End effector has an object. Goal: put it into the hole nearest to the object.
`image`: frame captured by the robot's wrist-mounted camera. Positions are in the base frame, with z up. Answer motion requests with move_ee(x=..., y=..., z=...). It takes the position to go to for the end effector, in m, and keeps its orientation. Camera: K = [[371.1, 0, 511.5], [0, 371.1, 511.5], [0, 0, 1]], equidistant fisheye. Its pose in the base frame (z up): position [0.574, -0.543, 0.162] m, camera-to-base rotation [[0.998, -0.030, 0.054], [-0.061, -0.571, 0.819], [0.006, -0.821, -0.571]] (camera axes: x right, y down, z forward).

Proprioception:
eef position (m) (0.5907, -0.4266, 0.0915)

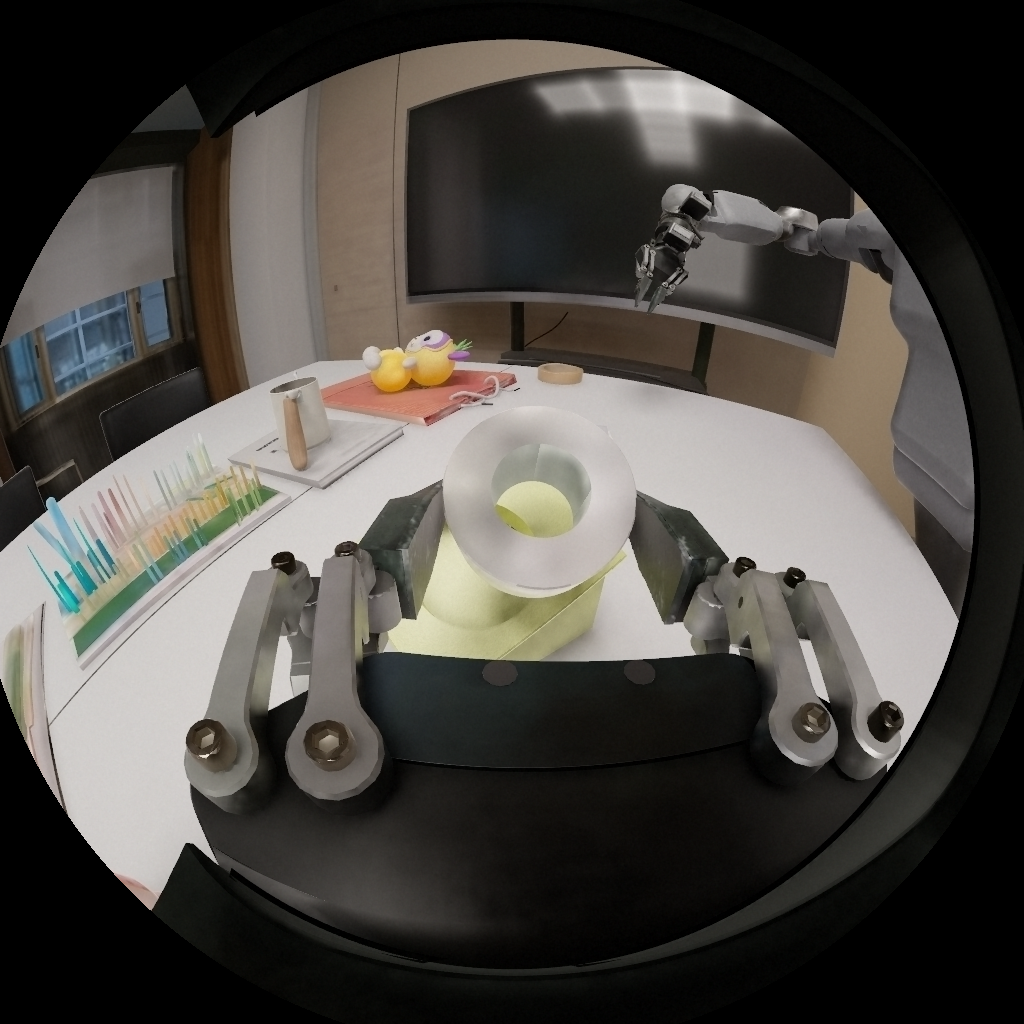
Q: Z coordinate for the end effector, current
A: 0.0915 m
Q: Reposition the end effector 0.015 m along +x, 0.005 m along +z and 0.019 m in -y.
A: move_ee(x=0.6057, y=-0.4456, z=0.0965)
